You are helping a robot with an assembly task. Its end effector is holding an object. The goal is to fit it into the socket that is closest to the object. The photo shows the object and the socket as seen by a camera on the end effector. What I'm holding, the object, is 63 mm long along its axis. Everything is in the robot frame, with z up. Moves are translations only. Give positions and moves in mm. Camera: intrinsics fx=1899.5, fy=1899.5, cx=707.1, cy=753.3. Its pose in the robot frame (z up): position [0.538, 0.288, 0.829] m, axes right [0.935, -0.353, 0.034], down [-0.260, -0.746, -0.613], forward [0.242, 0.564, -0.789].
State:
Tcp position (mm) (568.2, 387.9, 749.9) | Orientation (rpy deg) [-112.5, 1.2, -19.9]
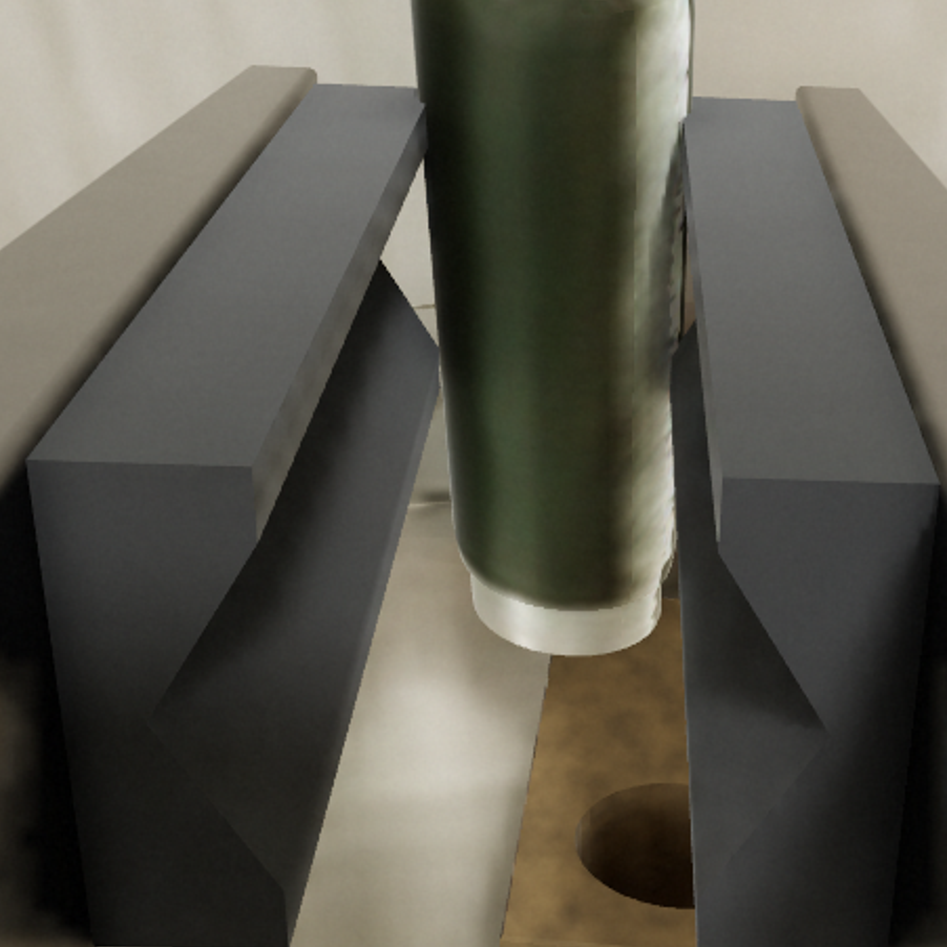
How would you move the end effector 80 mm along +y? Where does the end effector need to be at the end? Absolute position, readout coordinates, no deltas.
(568.2, 467.9, 749.9)
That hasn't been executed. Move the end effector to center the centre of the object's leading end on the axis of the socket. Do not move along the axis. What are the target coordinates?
(575.0, 379.5, 749.9)
